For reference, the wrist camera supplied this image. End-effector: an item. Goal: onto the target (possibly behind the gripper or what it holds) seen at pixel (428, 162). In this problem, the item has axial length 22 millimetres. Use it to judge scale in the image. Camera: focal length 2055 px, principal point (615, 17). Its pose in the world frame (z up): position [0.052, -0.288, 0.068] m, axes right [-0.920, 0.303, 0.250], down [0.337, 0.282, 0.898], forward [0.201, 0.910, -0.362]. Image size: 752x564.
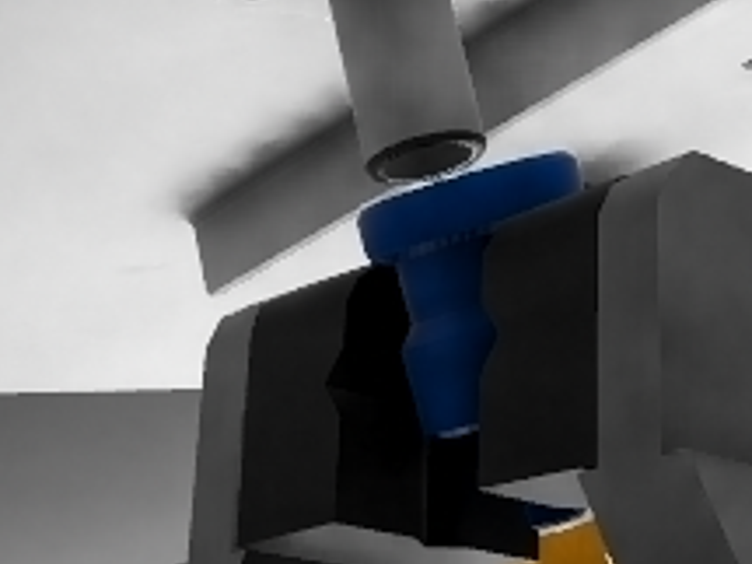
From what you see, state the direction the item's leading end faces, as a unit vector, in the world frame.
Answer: [-0.04, -0.24, -0.97]
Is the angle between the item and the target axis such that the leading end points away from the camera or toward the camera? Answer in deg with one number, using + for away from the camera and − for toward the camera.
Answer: -14
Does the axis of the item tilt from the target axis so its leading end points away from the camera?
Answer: No
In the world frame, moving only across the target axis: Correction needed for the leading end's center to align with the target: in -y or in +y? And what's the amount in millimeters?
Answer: +y, 5.6 mm
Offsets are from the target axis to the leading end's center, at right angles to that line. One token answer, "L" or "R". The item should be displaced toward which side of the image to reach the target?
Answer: L
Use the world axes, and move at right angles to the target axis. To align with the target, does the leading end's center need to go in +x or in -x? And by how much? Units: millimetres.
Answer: +x, 4.0 mm
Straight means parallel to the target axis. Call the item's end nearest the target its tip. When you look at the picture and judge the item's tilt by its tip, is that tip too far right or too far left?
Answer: The tip is too far left.
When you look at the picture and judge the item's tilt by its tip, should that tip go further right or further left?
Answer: The tip should go further right.
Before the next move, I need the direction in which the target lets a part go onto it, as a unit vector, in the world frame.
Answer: [0.00, 0.00, -1.00]
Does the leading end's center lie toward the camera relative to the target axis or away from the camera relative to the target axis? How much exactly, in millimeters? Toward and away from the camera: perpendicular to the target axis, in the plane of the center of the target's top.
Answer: Toward, 6.6 mm
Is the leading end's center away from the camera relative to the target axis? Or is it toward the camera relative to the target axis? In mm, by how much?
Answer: Toward, 6.6 mm
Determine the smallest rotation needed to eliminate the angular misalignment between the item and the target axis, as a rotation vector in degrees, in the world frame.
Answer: [14, -2, 0]
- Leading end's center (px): (464, 182)
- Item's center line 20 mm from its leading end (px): (550, 488)
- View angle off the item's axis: 86 degrees
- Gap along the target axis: 4.0 mm
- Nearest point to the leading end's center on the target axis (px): (441, 218)
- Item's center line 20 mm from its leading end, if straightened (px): (538, 488)
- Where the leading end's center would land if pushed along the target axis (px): (450, 124)
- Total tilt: 14 degrees
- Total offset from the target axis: 6.9 mm
